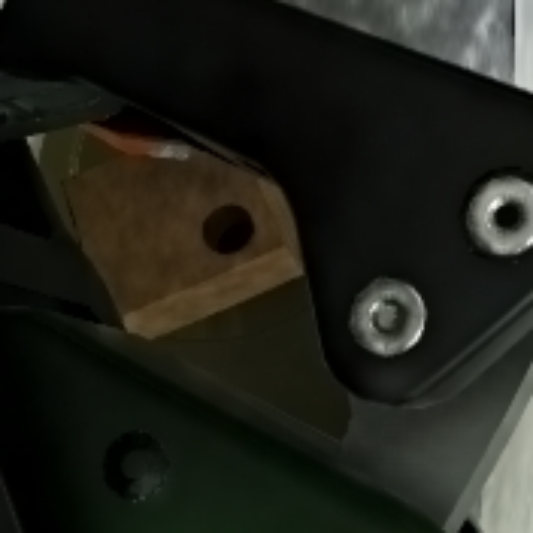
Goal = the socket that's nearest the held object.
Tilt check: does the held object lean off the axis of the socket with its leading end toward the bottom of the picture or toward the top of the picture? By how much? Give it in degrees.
Can't tell exactly from this view: probably between 19 deg up and 10 deg down. I'd look again from closer, or from another side.

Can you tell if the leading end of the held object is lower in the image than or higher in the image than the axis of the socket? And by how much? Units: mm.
Higher, 6 mm

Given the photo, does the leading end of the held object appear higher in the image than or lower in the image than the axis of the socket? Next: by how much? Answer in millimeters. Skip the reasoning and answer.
Higher, 6 mm
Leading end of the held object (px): (190, 157)
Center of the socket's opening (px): (227, 229)
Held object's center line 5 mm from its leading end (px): (179, 150)
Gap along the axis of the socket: 29 mm
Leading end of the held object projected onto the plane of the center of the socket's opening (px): (225, 206)
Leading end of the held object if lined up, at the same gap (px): (192, 182)
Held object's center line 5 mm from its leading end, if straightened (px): (183, 147)
